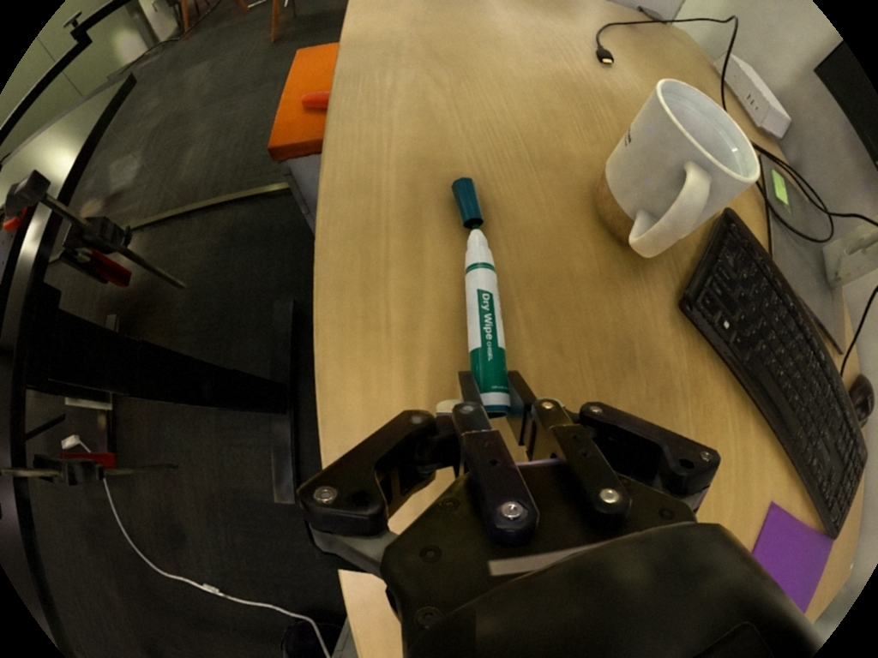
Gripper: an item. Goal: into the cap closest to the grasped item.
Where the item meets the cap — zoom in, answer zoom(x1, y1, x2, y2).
zoom(420, 170, 520, 270)
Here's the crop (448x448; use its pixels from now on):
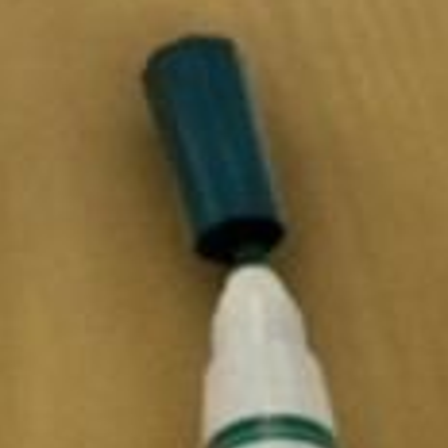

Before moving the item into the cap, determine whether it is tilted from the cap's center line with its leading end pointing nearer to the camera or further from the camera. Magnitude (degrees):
further, 13.4°

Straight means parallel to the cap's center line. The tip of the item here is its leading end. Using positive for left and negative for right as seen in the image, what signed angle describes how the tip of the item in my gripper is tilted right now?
-6.2°

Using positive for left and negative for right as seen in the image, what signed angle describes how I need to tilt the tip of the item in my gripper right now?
6.2°

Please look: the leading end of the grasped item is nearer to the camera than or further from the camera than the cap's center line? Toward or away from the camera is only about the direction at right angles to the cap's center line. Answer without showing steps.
nearer

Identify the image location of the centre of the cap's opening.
[239, 240]

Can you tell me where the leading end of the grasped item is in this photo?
[247, 247]

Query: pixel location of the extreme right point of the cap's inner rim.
[281, 229]

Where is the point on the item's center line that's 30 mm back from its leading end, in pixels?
[265, 411]

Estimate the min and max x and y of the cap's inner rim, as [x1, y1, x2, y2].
[197, 216, 281, 263]

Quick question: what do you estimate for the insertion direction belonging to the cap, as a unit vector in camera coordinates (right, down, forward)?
[-0.17, -0.95, 0.25]

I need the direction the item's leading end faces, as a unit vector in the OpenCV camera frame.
[-0.01, -0.90, 0.45]

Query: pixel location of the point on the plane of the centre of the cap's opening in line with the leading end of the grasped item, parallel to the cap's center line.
[236, 206]
